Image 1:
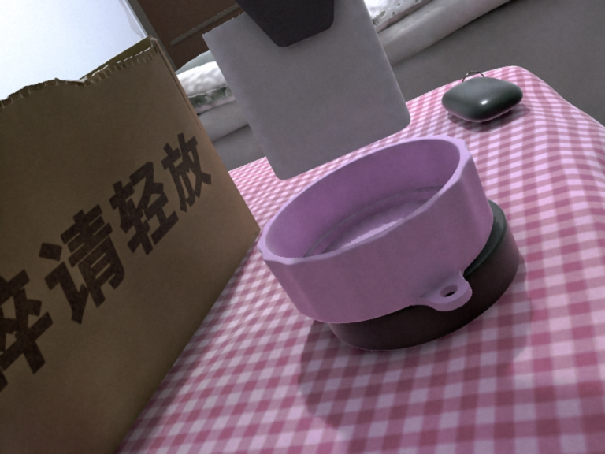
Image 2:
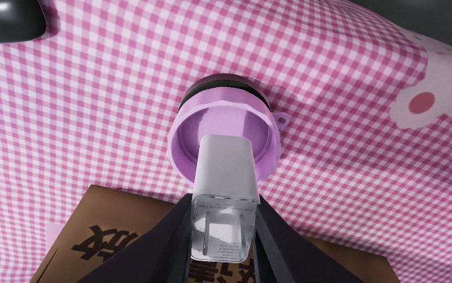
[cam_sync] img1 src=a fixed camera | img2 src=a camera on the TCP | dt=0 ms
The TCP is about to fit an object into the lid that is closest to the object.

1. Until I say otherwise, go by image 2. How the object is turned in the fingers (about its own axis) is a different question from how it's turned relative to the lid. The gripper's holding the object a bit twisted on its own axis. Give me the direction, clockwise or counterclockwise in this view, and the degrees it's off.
Clockwise, 5.6°

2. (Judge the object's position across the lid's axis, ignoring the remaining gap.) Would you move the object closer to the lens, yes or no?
No

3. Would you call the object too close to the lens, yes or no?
Yes
